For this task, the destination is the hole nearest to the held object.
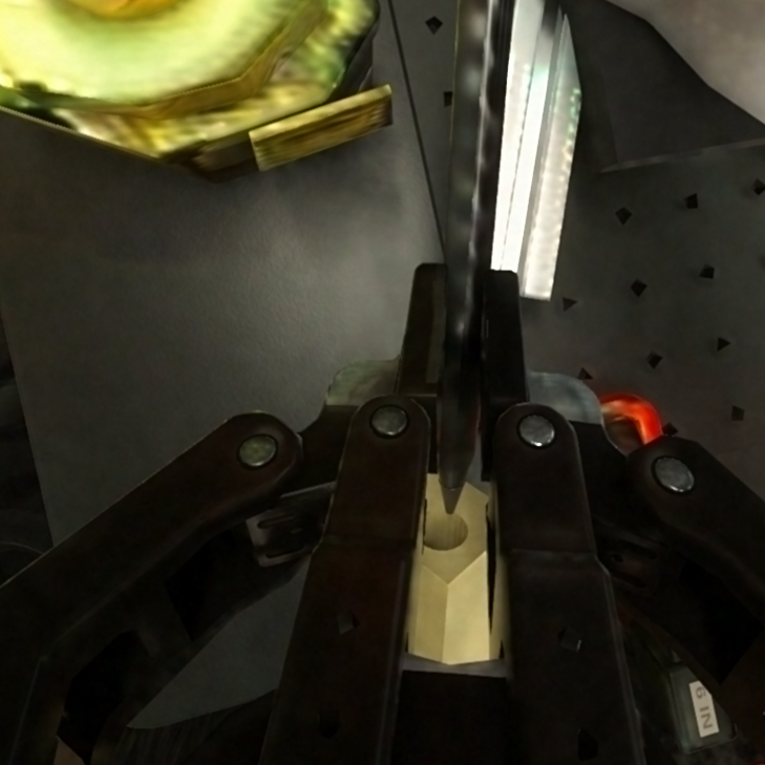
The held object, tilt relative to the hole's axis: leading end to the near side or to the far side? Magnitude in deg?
0 degrees
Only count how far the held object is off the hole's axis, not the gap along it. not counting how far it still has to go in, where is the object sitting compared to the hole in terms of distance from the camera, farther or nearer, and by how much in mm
nearer, 3.1 mm
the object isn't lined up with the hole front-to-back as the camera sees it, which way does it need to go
back, away from the camera
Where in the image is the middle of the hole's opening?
[441, 529]
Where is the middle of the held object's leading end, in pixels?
[449, 511]
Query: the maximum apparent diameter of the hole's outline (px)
54 px
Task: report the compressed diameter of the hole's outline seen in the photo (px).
41 px
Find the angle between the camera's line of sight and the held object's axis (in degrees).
46 degrees
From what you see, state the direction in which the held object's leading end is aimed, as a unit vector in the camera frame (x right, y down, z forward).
[-0.05, 0.92, 0.39]
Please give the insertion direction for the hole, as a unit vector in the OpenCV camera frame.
[-0.05, 0.92, 0.38]
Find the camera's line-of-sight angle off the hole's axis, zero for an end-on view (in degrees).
45 degrees
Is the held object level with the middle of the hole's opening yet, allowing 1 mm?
No
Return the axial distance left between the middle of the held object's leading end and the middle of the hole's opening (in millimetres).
9.2 mm
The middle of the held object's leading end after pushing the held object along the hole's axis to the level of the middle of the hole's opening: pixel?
[447, 539]
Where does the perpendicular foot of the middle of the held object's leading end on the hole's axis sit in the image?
[443, 501]
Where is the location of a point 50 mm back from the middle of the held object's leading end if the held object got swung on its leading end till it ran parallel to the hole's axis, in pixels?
[463, 333]
